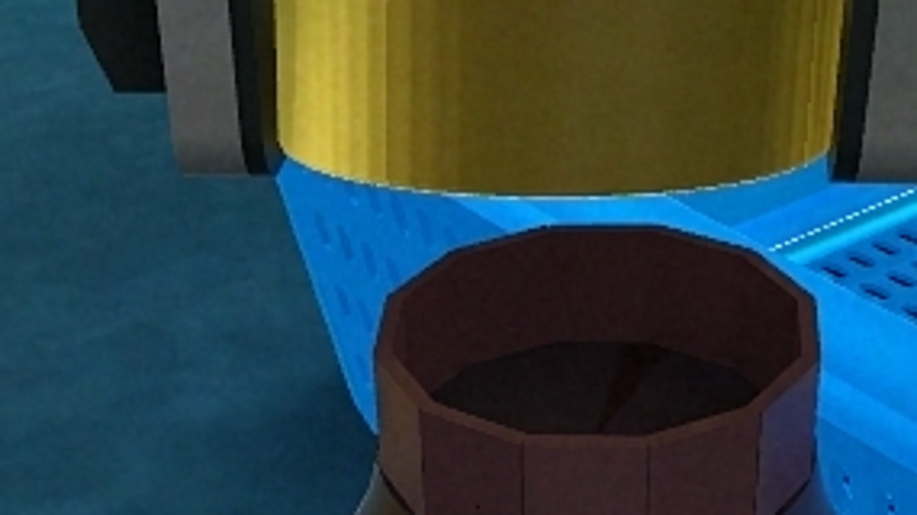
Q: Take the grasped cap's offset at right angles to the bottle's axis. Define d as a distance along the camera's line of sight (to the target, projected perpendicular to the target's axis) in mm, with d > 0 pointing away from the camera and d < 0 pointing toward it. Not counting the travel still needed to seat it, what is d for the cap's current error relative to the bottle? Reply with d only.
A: 2.1
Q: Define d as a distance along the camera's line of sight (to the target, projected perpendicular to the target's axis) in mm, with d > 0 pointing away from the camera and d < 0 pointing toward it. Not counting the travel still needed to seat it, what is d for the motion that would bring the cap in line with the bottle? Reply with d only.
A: -2.1
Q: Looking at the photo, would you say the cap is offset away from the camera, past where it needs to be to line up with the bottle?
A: Yes
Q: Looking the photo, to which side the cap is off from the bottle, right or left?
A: Left
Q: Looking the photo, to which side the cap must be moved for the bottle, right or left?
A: Right
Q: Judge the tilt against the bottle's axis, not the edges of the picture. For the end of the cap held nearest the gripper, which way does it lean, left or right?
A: right
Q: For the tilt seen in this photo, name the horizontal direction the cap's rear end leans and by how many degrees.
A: Right, 2°
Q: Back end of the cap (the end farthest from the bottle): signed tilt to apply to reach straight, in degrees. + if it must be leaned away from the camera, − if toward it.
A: -14°
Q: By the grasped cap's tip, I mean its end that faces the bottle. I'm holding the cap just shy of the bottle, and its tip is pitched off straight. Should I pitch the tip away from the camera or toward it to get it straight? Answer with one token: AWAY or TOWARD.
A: AWAY
